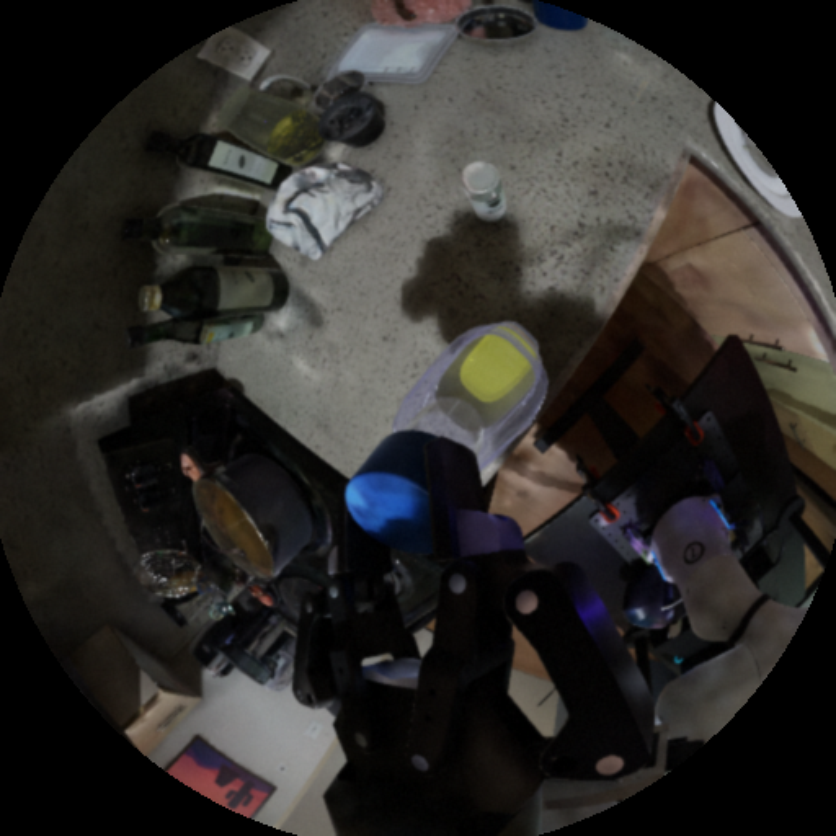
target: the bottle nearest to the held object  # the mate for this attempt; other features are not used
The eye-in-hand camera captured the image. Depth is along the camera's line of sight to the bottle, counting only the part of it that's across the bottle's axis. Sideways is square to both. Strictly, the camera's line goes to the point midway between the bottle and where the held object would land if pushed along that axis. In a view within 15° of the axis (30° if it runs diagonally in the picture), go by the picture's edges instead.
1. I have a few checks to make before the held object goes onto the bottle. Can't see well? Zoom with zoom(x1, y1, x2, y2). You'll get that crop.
zoom(330, 370, 500, 540)
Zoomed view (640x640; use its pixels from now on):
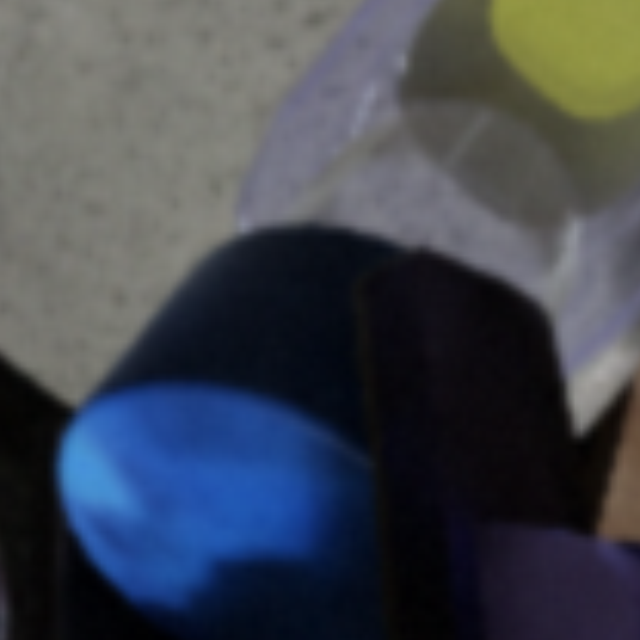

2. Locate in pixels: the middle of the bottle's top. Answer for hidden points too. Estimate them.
(407, 292)

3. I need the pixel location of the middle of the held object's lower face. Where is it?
(350, 382)

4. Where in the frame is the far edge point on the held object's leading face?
(278, 481)

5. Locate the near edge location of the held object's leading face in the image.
(440, 256)

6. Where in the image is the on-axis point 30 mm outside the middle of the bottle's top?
(320, 416)

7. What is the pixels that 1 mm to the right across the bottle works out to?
8.2

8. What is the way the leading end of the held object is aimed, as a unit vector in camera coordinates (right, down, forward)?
[0.35, -0.49, 0.80]

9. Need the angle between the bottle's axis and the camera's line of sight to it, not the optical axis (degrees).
30°

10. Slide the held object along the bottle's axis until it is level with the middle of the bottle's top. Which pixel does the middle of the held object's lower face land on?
(401, 308)

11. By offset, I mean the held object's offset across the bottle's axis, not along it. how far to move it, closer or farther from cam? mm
closer, 2.4 mm

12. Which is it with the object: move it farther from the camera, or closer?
Move it closer to the camera, 2.4 mm.

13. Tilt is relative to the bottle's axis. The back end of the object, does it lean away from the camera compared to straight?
Yes

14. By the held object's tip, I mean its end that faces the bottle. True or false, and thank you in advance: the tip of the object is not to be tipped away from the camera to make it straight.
False

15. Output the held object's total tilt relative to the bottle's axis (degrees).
11°
